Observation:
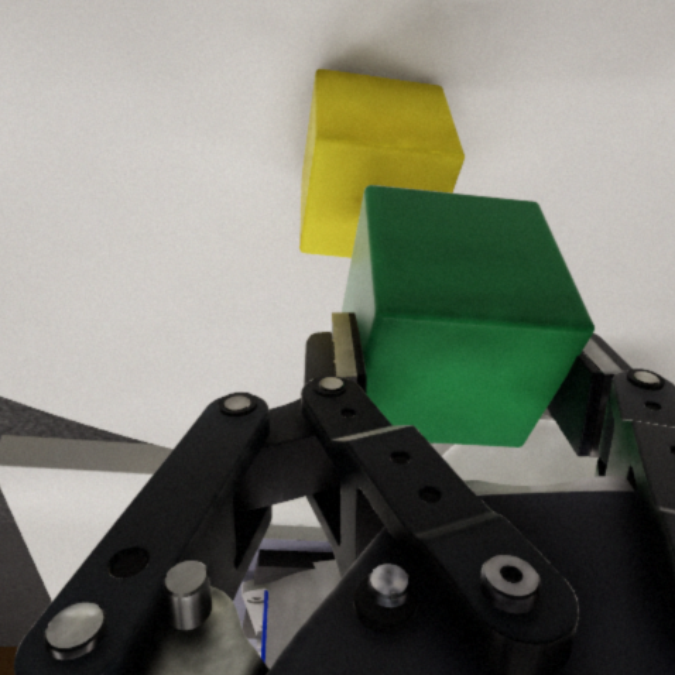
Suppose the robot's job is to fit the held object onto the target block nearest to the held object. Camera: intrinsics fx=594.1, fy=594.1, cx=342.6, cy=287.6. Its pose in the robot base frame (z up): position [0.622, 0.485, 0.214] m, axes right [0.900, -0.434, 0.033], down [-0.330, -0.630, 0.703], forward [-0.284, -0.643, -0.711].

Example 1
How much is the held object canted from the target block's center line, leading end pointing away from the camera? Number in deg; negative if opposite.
1

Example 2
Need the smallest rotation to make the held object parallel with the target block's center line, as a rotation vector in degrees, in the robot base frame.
[1, 0, 0]

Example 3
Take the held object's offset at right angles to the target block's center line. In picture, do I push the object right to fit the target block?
No

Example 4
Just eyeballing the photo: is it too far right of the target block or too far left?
It's too far right.

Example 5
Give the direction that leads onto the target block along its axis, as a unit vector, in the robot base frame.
[0.00, 0.00, -1.00]

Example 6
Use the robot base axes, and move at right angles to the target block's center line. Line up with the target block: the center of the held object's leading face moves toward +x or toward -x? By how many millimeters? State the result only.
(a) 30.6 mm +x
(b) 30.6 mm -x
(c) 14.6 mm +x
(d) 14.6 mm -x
d

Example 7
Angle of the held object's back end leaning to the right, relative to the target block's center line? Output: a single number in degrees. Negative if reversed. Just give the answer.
0

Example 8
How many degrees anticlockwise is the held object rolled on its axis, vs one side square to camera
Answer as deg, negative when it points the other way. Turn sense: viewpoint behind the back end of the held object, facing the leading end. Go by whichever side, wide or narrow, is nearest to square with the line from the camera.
-22

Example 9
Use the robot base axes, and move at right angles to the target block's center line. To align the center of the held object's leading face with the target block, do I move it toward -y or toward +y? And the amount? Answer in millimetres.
+y, 3.0 mm

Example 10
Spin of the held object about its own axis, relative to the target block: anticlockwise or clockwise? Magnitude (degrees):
Anticlockwise, 1°

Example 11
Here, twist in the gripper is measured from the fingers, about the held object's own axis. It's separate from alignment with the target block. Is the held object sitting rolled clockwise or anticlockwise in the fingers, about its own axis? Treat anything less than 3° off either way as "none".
Clockwise

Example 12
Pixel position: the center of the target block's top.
(377, 208)

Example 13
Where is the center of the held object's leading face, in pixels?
(432, 258)

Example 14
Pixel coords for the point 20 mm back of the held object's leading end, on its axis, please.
(442, 304)

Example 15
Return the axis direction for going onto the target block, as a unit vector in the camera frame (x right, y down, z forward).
[-0.03, -0.70, 0.71]

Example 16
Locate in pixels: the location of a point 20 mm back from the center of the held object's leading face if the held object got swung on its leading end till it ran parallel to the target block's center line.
(442, 305)

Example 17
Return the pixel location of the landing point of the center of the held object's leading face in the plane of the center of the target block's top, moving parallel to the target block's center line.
(420, 199)

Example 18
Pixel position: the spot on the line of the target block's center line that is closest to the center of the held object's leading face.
(384, 268)
